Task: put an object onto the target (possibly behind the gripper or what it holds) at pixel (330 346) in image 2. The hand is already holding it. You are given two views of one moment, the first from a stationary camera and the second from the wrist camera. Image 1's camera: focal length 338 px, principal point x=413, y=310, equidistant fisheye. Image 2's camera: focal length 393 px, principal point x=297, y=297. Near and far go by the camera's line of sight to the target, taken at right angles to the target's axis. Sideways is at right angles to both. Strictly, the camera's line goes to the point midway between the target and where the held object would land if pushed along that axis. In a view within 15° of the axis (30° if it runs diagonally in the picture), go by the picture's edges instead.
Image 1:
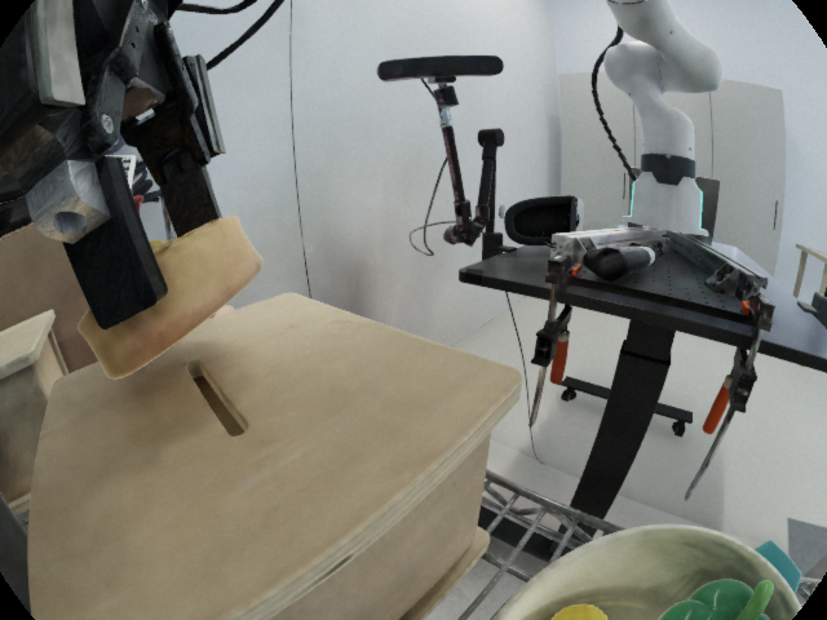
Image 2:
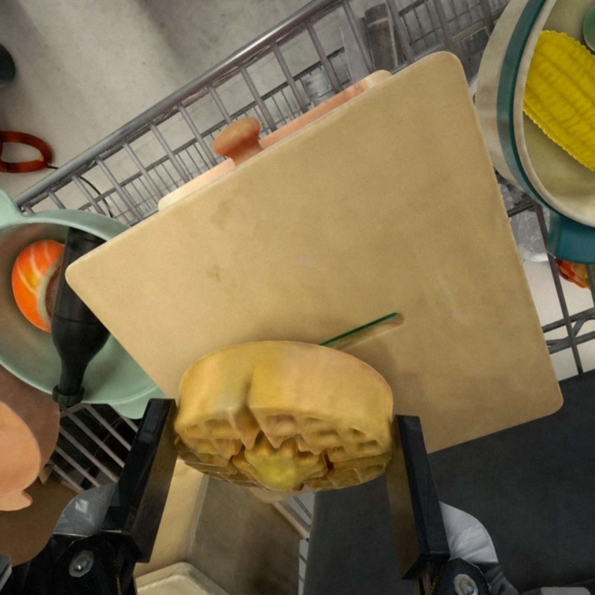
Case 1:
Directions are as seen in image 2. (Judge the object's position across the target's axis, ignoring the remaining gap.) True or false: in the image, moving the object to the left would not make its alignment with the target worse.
False
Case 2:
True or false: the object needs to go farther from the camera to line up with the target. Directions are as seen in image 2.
False
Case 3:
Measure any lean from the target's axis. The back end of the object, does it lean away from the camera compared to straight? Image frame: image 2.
Yes
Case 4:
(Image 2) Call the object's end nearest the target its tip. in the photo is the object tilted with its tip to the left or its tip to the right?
right
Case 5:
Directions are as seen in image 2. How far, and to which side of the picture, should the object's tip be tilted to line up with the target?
2.0° to the left
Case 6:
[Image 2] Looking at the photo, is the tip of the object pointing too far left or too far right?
It's pointing too far right.
